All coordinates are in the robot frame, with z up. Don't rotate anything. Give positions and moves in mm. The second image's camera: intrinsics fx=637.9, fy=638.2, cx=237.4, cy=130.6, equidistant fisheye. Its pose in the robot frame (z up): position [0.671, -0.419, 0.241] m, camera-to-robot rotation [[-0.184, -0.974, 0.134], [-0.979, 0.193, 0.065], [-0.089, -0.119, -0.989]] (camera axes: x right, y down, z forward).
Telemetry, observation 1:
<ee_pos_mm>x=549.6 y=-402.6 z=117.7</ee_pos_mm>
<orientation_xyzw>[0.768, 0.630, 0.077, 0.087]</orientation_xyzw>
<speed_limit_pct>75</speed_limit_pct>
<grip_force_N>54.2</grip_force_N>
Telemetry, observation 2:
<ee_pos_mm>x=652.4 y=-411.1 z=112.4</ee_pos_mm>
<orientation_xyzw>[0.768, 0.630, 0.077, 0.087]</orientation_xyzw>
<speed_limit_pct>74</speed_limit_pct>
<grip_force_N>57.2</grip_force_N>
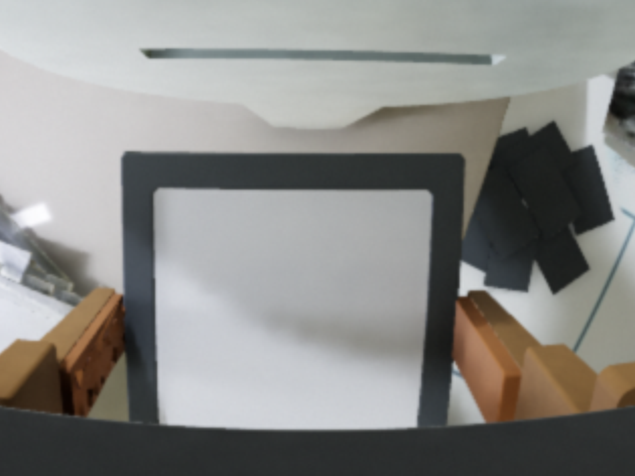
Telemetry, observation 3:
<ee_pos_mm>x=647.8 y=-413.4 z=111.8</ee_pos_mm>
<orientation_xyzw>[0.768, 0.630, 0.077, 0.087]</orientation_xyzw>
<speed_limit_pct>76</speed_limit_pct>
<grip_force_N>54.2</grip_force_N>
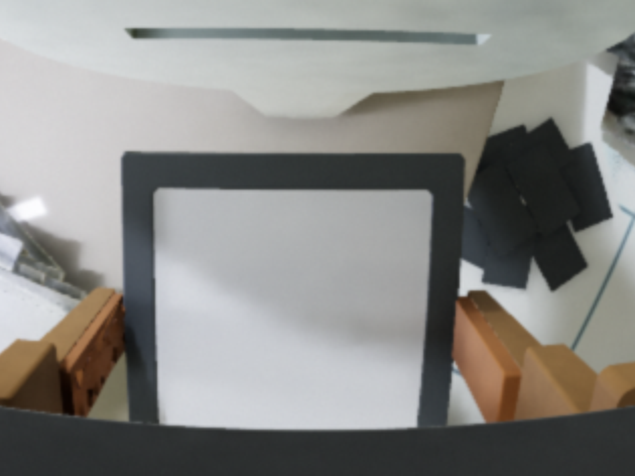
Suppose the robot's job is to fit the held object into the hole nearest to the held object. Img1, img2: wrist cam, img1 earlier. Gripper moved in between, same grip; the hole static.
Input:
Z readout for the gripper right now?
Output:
111.8
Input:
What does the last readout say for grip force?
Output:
54.2 N
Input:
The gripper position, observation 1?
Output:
x=549.6 y=-402.6 z=117.7
